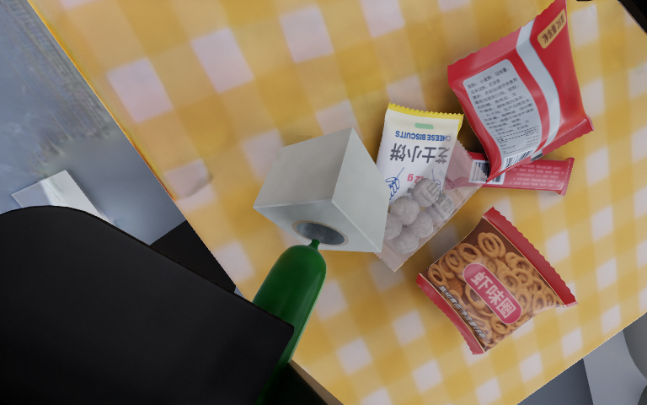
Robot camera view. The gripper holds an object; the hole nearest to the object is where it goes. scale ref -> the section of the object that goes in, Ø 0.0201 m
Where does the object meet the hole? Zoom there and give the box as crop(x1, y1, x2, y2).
crop(220, 200, 420, 400)
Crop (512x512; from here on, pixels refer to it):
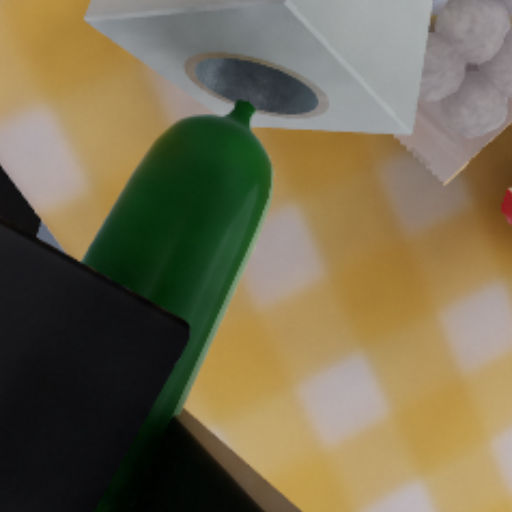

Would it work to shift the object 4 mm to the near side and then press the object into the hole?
No. That move goes the wrong way. Tilt the object's back end 10 degrees right, pivoting on its leading end. Shift the object 4 mm to the far side. Then guide it straight in.
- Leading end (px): (248, 101)
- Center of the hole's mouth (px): (255, 88)
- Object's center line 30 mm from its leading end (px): (157, 279)
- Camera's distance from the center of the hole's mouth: 10.7 cm
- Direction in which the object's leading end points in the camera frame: [0.42, -0.78, 0.47]
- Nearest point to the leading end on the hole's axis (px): (249, 109)
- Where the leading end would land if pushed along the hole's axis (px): (254, 79)
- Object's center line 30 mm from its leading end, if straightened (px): (192, 294)
